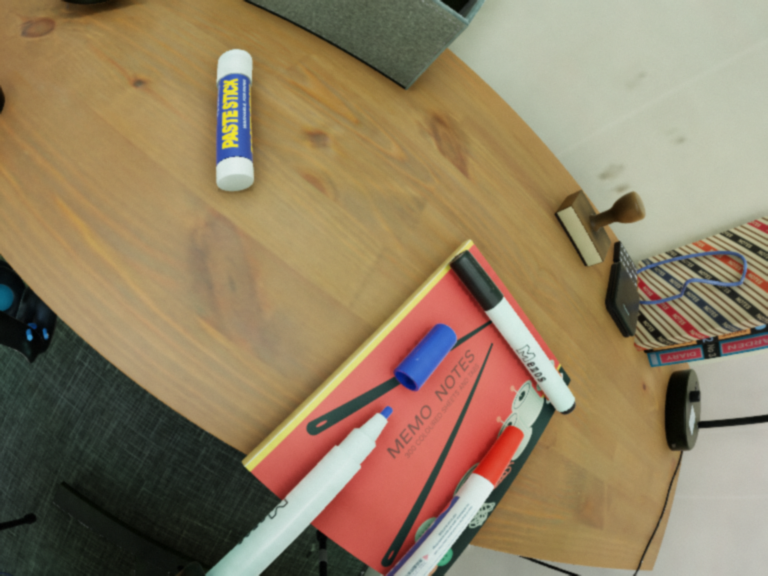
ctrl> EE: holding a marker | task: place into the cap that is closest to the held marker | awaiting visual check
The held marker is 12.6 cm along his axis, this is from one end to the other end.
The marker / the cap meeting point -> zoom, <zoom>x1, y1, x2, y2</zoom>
<zoom>330, 350, 430, 450</zoom>
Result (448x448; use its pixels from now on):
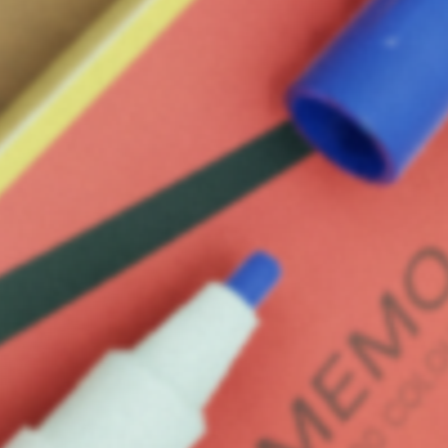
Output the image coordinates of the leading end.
[271, 259]
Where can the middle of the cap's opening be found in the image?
[338, 137]
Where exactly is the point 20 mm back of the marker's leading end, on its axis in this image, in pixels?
[142, 407]
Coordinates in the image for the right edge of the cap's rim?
[383, 175]
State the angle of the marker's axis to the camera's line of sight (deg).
73°
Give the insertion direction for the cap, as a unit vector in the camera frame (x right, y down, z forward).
[0.63, -0.59, 0.50]
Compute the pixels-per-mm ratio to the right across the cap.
9.5
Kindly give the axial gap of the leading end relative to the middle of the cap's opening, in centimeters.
1.55 cm
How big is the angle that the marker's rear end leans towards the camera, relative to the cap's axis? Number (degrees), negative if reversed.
0
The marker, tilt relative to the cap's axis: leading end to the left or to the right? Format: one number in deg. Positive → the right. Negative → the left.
-1
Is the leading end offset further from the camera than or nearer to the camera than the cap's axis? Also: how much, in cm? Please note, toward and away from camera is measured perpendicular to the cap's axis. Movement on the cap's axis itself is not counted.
nearer, 0.18 cm
